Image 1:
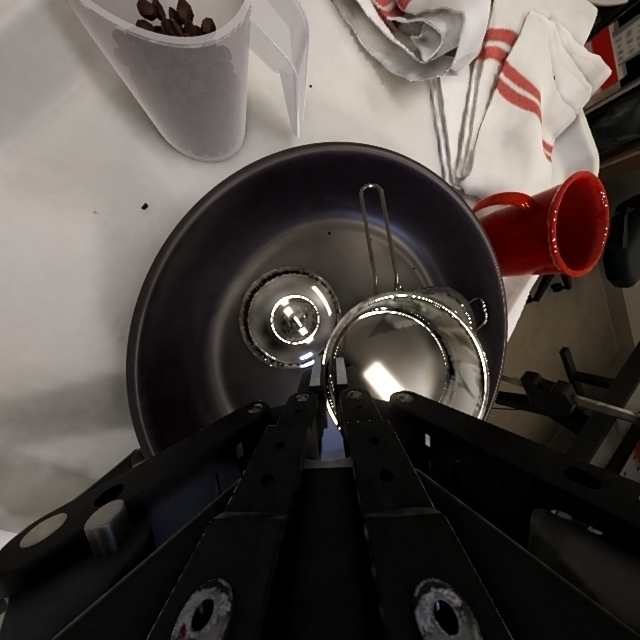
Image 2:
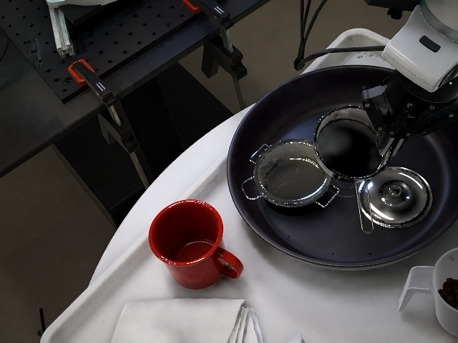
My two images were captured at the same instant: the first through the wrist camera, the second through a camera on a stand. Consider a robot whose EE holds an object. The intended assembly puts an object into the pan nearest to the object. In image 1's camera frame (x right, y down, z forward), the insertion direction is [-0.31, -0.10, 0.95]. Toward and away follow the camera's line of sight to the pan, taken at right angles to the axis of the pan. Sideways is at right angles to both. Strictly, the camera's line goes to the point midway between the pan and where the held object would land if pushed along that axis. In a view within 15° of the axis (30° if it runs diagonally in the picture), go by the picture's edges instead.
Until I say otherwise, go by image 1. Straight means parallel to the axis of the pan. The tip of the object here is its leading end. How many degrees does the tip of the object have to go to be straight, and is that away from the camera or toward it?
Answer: 19°, toward the camera
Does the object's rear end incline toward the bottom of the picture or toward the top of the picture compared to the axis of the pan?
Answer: Up
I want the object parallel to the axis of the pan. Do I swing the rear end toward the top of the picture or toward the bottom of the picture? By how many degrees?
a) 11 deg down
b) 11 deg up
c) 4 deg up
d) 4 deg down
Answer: d
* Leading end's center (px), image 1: (389, 369)
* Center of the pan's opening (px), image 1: (377, 364)
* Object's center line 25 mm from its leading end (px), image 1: (407, 374)
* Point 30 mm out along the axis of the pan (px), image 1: (404, 378)
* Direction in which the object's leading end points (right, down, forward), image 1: [-0.04, 0.12, 0.99]
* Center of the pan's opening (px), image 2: (347, 156)
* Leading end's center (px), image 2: (349, 149)
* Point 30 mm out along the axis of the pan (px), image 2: (347, 142)
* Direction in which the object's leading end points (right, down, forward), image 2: [-0.09, 0.36, 0.93]
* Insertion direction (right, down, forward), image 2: [0.16, 0.56, 0.81]
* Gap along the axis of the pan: 18 mm
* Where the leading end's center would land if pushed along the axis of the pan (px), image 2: (349, 158)
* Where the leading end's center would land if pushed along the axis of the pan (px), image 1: (374, 361)
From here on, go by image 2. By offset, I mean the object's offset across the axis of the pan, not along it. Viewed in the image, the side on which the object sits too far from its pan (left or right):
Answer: Right
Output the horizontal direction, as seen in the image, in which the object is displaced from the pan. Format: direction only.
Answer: right
